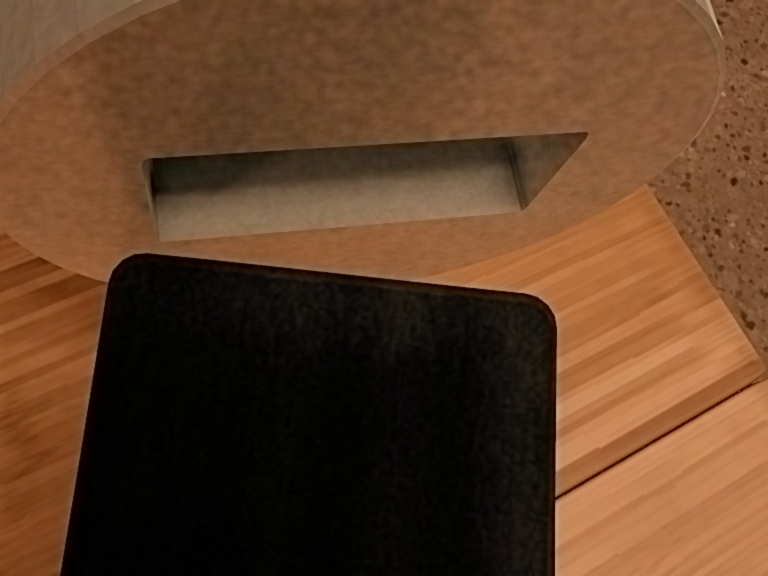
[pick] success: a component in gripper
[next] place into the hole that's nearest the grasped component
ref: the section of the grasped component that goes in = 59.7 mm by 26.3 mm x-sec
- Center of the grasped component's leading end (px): x=333, y=292
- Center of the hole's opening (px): x=363, y=189
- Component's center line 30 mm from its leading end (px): x=315, y=501
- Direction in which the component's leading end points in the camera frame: [0.07, -0.96, 0.27]
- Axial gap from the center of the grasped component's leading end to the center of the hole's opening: 14 mm
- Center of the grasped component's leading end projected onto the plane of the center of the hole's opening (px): x=320, y=208
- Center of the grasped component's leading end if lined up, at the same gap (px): x=378, y=276
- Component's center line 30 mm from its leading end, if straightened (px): x=366, y=499
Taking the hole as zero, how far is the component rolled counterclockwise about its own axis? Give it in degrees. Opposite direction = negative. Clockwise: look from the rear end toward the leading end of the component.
5
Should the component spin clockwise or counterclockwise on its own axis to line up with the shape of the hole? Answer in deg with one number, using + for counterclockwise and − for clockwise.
-5
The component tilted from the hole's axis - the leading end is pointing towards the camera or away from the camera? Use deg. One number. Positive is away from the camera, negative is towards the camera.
-1
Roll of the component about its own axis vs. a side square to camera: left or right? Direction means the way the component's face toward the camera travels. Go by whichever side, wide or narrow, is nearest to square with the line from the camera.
Right
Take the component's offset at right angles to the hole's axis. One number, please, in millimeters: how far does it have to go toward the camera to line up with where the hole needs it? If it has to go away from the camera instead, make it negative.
+4 mm
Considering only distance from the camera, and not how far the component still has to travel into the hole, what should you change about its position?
Move it closer to the camera
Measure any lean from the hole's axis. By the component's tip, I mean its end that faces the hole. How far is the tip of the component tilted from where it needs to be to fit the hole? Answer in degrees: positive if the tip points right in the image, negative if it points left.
+13°
